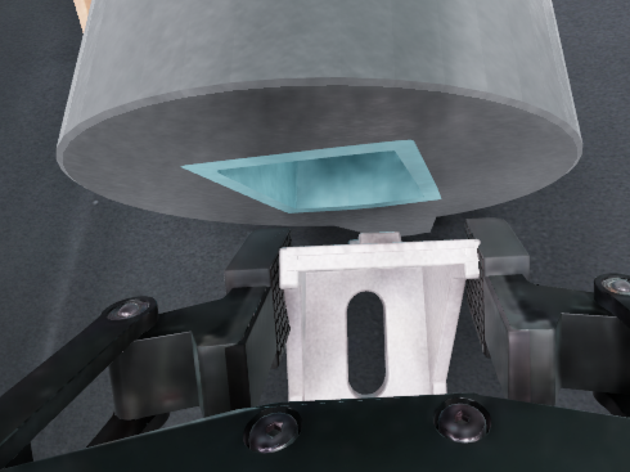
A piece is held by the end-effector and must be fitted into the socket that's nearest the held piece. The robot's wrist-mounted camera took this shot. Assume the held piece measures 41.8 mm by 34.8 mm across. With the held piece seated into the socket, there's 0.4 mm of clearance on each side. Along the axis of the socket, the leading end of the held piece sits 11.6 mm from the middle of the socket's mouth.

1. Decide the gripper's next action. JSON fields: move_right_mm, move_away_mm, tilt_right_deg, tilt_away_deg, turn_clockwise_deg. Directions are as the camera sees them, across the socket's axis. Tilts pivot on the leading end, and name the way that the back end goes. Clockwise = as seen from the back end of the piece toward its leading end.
{"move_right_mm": -7.3, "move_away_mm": 2.0, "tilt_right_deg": 0, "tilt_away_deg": -6, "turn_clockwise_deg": -20}
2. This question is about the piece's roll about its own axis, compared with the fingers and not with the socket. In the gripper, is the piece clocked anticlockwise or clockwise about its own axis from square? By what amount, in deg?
8.6 degrees clockwise
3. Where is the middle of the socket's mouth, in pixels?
(336, 186)
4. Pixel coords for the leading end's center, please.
(370, 236)
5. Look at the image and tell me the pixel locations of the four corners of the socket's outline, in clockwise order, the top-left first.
(212, 170), (394, 149), (427, 198), (298, 210)
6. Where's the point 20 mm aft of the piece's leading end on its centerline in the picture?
(373, 338)
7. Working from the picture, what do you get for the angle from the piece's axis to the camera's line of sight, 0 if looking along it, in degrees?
87.6
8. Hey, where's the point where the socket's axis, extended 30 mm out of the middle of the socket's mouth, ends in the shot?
(336, 332)
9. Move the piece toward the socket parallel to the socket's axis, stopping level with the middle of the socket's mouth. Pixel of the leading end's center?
(368, 183)
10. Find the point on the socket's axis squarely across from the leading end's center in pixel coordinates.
(336, 239)
